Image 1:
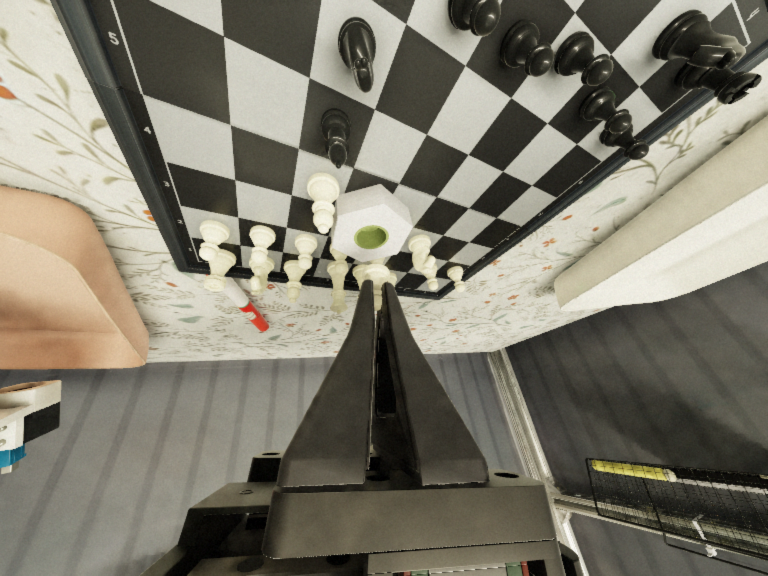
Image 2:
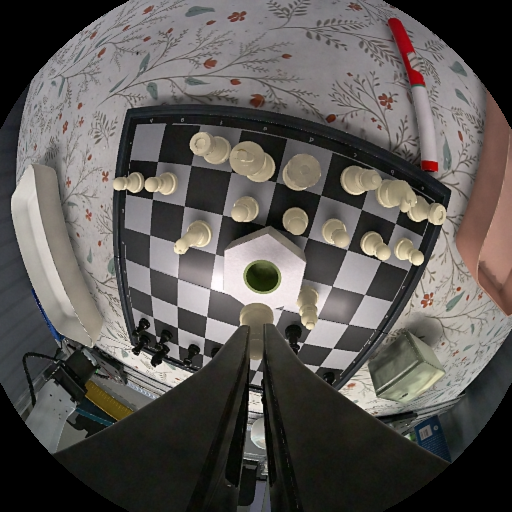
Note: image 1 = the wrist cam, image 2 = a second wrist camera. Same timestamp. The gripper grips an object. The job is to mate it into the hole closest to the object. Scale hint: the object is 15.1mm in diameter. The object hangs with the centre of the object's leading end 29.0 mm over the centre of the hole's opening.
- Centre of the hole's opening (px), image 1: (371, 237)
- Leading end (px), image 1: (376, 272)
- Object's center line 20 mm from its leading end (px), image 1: (375, 302)
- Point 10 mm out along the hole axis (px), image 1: (373, 250)
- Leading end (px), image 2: (256, 314)
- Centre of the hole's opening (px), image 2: (262, 277)
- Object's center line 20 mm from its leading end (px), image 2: (256, 350)
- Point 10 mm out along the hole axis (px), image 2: (259, 286)
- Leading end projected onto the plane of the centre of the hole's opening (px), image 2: (263, 284)
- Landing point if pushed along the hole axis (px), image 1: (370, 233)

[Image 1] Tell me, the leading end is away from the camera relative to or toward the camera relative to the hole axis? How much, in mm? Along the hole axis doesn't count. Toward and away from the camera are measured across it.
Toward, 4 mm

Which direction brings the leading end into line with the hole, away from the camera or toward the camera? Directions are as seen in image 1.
Away

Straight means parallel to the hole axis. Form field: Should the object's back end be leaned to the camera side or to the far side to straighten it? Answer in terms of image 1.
The back end should be leaned 8° to the far side.

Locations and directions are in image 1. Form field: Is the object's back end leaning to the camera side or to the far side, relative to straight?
The back end leans 8° to the camera side.

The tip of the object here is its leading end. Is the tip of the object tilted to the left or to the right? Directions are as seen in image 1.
The tip is tilted to the right.

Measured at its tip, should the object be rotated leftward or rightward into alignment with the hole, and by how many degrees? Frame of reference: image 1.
Leftward, 6°

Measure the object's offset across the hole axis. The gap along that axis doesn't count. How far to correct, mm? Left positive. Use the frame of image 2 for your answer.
2 mm

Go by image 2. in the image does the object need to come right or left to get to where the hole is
left

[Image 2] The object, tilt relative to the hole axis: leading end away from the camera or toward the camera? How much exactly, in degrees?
Toward, 5°

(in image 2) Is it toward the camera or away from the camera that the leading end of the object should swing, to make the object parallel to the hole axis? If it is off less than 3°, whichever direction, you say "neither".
Away
